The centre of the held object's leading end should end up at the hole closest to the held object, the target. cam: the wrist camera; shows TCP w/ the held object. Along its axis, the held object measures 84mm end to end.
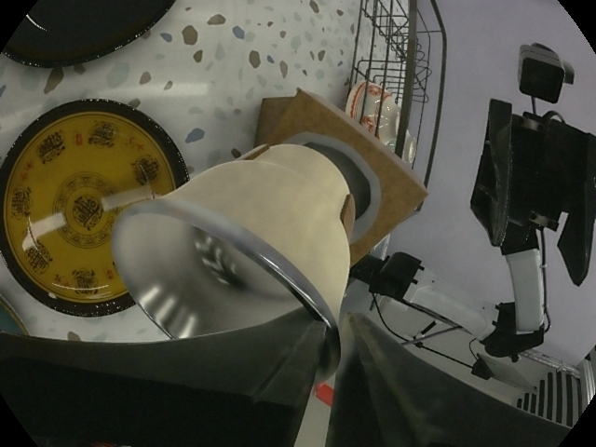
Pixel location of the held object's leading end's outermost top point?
[290, 143]
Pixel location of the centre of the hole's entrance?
[317, 194]
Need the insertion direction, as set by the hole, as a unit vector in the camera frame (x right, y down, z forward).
[0.37, -0.39, 0.84]
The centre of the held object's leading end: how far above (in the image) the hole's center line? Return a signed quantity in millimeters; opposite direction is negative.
4.7
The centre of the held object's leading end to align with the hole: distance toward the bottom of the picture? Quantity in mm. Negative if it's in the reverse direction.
4.7
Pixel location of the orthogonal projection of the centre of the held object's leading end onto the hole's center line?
[300, 210]
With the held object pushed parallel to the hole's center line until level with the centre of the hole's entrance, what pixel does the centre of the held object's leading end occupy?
[310, 186]
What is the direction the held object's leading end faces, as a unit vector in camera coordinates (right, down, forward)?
[0.29, -0.50, 0.82]
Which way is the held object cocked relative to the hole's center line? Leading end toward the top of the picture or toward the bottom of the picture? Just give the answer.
Up
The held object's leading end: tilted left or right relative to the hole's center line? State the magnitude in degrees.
Left, 5°
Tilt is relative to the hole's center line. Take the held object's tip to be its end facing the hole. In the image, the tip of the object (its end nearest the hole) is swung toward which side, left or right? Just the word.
left
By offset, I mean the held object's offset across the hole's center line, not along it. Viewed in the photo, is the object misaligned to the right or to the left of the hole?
Left
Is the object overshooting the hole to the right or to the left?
left
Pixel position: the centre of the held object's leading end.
[292, 201]
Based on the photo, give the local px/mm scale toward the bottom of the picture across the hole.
1.4
